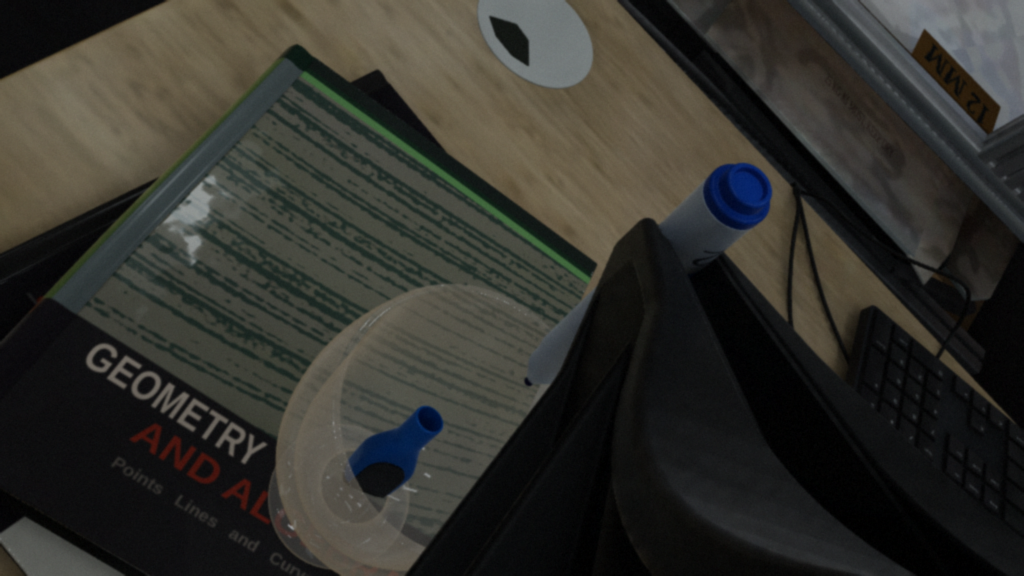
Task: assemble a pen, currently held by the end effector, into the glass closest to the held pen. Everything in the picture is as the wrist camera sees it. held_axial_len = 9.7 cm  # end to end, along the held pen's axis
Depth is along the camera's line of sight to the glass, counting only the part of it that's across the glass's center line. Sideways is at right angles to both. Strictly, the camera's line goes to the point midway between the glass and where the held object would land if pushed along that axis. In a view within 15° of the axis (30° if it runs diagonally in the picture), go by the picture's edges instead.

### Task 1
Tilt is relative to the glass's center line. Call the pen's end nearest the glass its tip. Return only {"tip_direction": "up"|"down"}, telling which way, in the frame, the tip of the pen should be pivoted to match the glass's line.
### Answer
{"tip_direction": "up"}

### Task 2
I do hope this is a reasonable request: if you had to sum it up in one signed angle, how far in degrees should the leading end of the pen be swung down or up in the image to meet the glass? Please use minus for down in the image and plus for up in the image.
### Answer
+5°

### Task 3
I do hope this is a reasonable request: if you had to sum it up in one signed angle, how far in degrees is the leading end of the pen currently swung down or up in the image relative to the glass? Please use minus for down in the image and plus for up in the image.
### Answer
-5°

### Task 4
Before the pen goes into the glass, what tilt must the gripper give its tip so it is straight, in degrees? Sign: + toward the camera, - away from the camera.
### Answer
+7°

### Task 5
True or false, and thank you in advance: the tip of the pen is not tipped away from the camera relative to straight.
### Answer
False

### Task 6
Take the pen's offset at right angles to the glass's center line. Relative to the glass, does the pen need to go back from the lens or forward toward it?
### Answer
Forward toward the lens, 1.4 mm.

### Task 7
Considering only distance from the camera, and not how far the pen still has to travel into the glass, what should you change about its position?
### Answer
Move it closer to the camera

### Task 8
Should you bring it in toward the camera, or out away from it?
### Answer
In toward the camera
